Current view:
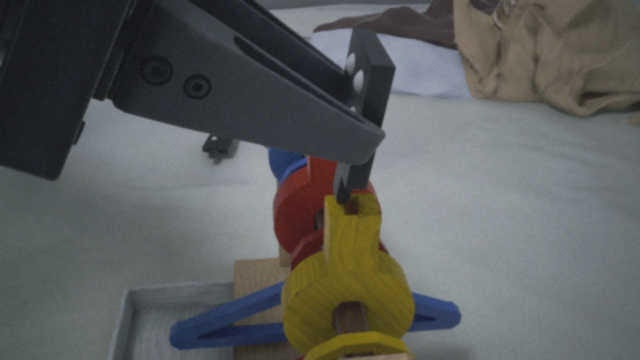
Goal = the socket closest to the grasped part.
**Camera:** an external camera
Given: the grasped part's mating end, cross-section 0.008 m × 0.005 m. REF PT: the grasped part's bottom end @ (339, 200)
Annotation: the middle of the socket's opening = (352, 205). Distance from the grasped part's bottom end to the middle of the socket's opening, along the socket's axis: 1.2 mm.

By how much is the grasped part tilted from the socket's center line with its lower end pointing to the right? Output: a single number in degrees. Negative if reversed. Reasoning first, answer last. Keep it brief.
Lower end at (339, 200)
50 mm back along its center line: (368, 67)
If it were straight, that would be at (345, 66)
The difference has a component of 23.2 px to the right
At about 3.3 px/mm, that's 23.2 / 3.3 = 7.0 mm
Its upper end leans asin(7.0 / 50) = 8° that way, so its lower end points to the left
Final answer: -8

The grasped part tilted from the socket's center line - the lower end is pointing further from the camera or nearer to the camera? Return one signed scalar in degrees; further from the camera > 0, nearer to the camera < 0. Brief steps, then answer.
If it were straight, the grasped part would be seen about 54° from end-on
It's seen about 55° from end-on
Its upper end leans 55 - 54 = 1° further from the camera, so its lower end points nearer to the camera
Final answer: -1

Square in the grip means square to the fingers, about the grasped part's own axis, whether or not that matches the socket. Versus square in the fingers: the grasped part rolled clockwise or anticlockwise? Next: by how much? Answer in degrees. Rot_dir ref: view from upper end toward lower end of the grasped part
0°

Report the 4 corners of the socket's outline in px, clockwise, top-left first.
(340, 197), (360, 196), (365, 213), (344, 214)

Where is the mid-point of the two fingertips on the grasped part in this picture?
(360, 119)

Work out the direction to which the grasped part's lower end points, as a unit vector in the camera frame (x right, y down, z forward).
[-0.15, 0.82, 0.55]

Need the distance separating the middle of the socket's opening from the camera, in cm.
20.0 cm

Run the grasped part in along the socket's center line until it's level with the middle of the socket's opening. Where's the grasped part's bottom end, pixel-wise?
(339, 202)
